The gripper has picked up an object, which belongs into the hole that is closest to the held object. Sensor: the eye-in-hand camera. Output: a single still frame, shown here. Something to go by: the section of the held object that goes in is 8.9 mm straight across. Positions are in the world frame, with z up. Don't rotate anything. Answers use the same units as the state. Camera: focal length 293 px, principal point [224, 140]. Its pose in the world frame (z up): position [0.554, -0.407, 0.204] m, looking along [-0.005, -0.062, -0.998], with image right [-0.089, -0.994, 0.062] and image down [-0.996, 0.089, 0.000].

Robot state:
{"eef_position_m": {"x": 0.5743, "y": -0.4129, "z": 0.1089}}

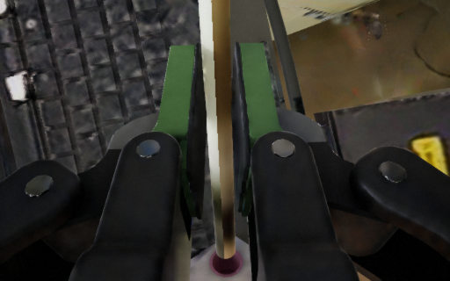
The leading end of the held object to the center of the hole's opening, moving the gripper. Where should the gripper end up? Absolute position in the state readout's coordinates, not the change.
{"x": 0.5676, "y": -0.4127, "z": 0.1049}
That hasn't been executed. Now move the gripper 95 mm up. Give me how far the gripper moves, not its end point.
{"x": 0.0000, "y": 0.0000, "z": 0.0950}
